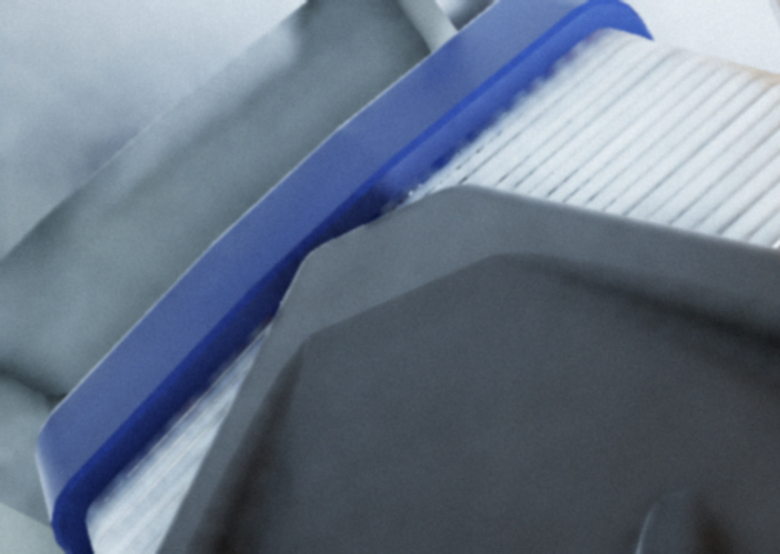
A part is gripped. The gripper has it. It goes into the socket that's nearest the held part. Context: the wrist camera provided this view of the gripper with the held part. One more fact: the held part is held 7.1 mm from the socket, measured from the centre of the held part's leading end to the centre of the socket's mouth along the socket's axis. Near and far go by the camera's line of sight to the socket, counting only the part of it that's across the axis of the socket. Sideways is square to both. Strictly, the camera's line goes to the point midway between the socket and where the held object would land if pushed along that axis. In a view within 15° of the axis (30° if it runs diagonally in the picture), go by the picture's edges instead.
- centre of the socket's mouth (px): [229, 275]
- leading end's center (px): [378, 296]
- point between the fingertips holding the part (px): [502, 348]
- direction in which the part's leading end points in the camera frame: [-0.46, -0.34, 0.82]
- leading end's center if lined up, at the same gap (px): [255, 323]
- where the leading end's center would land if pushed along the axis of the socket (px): [347, 252]
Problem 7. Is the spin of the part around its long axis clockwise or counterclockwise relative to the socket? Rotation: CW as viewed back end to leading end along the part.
clockwise
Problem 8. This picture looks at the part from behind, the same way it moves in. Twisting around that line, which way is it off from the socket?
Clockwise.
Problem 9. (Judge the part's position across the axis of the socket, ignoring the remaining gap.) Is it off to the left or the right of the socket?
right
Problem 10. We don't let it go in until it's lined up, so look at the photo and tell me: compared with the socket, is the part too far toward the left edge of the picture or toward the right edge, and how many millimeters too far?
Toward the right edge, 9 mm
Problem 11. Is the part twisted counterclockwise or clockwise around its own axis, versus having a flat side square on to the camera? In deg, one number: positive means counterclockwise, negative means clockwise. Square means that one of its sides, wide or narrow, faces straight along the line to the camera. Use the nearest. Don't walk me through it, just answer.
-3
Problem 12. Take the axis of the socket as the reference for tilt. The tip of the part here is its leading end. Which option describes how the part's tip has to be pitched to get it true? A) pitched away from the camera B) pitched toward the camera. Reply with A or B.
B
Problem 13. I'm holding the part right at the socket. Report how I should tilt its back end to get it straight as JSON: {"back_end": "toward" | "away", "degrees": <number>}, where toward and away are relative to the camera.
{"back_end": "away", "degrees": 10}
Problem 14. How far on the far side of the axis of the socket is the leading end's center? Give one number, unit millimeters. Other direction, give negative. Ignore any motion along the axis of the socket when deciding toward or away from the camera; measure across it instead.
4
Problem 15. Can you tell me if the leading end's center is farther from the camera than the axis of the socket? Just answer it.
yes
